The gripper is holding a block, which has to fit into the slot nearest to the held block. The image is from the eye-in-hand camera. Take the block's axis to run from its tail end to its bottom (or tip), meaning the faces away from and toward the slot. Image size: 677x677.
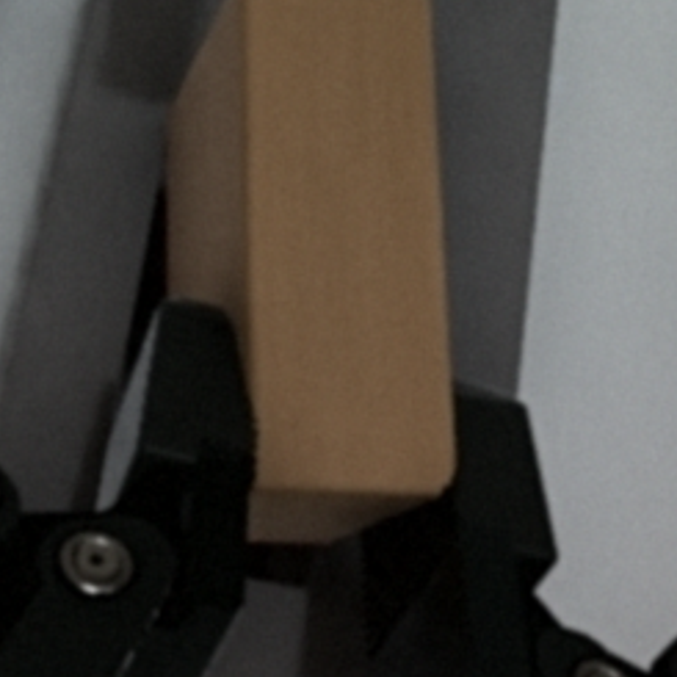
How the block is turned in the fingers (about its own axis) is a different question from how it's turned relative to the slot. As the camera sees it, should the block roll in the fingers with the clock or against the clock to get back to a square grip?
with the clock

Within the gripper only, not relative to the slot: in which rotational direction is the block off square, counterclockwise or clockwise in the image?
Counterclockwise

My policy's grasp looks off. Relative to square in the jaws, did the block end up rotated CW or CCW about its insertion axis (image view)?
CCW

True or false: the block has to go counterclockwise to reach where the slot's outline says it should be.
False.
